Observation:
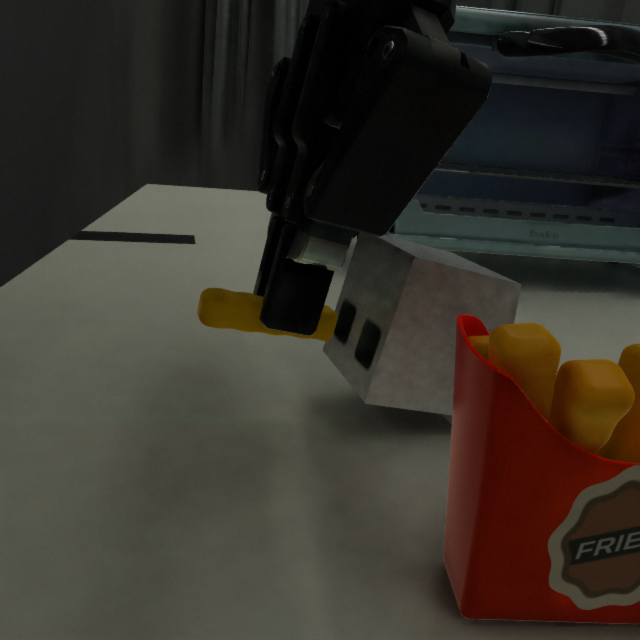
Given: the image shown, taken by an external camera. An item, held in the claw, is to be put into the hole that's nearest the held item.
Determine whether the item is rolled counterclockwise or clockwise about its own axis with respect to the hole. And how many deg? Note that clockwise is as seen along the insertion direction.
0 deg
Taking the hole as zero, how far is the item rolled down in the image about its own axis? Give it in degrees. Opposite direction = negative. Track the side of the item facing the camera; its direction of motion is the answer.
0
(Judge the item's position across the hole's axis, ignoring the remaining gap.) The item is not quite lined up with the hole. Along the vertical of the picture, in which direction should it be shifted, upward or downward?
Upward
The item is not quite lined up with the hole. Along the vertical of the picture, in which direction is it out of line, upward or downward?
Downward
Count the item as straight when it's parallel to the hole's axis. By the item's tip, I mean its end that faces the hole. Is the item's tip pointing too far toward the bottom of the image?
No
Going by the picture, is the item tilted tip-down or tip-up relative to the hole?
tip-up
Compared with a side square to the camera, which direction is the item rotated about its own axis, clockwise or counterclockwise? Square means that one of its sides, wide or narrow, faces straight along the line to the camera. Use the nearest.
clockwise
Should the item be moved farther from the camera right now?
Yes
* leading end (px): (332, 324)
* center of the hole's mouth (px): (344, 321)
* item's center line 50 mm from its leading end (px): (206, 306)
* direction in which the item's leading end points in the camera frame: [0.91, 0.13, 0.39]
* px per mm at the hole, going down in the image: 2.4
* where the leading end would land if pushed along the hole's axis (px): (351, 327)
